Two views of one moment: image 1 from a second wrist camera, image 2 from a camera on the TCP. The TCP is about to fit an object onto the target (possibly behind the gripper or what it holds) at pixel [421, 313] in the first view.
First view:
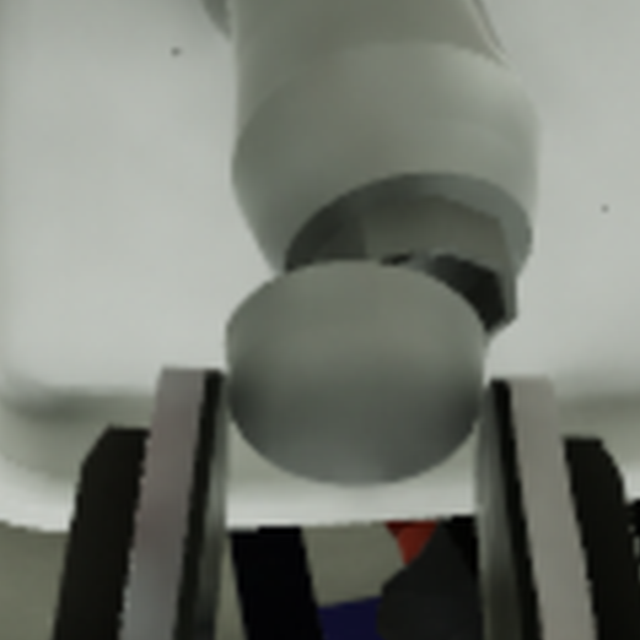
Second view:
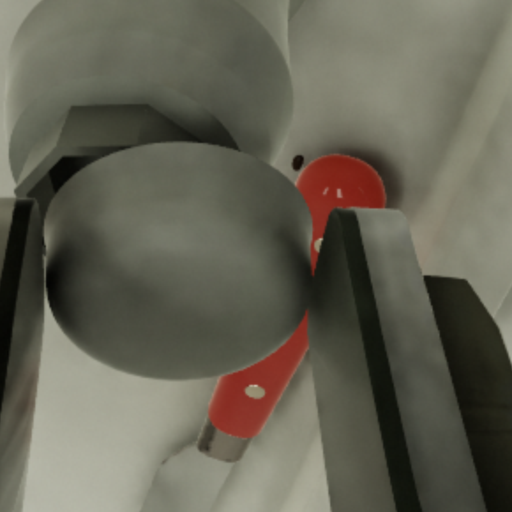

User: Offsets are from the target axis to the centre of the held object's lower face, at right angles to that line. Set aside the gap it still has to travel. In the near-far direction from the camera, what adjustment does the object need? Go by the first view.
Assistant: Move it nearer the camera.

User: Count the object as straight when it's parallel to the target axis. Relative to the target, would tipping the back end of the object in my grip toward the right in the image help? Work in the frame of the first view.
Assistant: Yes

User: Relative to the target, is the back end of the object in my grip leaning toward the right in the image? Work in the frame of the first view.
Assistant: No

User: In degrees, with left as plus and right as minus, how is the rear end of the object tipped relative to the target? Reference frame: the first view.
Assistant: +8°

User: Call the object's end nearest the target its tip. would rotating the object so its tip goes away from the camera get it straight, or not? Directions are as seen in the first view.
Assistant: no

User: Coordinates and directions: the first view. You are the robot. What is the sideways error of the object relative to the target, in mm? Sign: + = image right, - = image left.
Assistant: -8 mm
